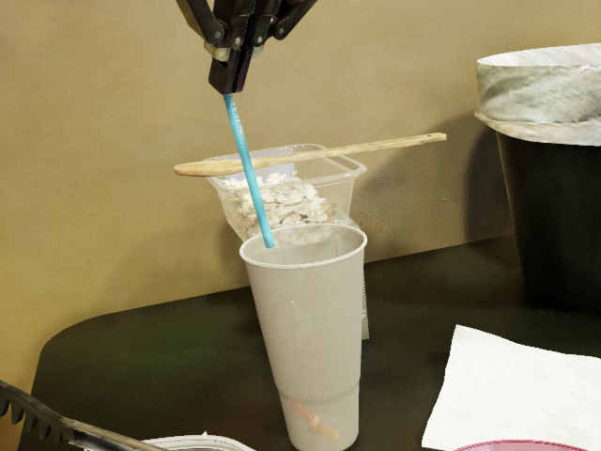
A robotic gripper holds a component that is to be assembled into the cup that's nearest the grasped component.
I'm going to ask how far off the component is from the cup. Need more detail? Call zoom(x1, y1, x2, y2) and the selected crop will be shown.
zoom(110, 131, 430, 451)
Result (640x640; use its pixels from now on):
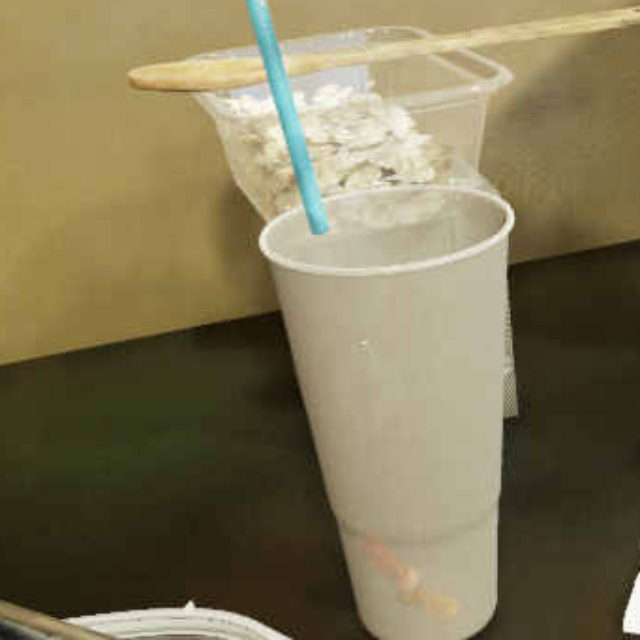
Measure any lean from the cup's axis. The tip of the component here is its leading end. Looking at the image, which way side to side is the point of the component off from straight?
Right
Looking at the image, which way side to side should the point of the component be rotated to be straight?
Left
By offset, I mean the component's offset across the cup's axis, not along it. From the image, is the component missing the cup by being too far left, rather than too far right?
Yes
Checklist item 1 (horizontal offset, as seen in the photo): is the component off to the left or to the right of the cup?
Left
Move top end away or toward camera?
toward
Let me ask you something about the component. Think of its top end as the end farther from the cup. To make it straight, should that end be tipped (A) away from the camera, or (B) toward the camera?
B
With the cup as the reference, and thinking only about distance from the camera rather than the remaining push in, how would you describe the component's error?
Closer to the camera than the target
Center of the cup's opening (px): x=386, y=223
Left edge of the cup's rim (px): x=264, y=237
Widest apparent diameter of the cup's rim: 244 px
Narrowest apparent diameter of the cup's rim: 78 px
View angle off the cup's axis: 71°
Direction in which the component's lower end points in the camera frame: [0.27, 0.96, 0.02]
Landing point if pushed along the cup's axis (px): x=322, y=241
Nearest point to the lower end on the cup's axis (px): x=385, y=216
